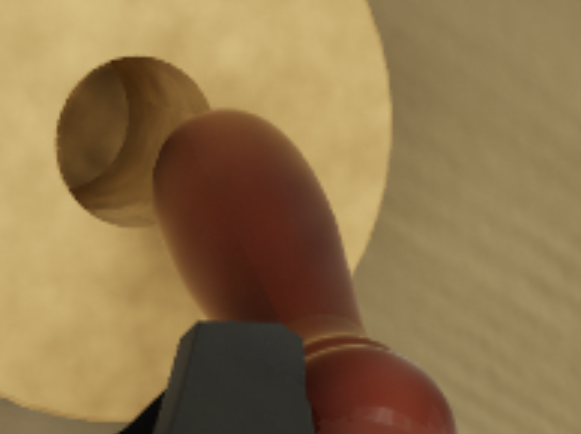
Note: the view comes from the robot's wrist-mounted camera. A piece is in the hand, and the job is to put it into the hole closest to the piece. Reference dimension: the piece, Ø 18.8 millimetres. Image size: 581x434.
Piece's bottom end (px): [221, 172]
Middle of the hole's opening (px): [137, 143]
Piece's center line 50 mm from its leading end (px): [318, 375]
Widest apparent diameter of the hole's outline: 173 px
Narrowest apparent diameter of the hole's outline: 160 px
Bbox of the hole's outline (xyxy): [55, 55, 216, 228]
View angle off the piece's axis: 24 deg
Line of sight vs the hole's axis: 20 deg
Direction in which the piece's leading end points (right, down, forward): [-0.23, -0.54, 0.81]
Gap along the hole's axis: 6.4 mm
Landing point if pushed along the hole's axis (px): [201, 165]
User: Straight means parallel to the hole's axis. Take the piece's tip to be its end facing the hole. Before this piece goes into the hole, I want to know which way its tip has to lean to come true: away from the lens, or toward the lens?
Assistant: Toward the lens
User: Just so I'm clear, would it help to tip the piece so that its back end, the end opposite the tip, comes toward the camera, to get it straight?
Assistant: No
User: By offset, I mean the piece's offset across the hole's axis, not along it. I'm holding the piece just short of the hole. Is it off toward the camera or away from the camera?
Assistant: It's off away from the camera.
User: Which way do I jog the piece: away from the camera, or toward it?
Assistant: toward
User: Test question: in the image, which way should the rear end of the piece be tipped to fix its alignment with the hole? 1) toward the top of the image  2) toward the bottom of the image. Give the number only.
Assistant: 1
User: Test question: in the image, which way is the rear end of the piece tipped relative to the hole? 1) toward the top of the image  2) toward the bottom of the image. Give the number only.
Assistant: 2
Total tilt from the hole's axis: 18 deg
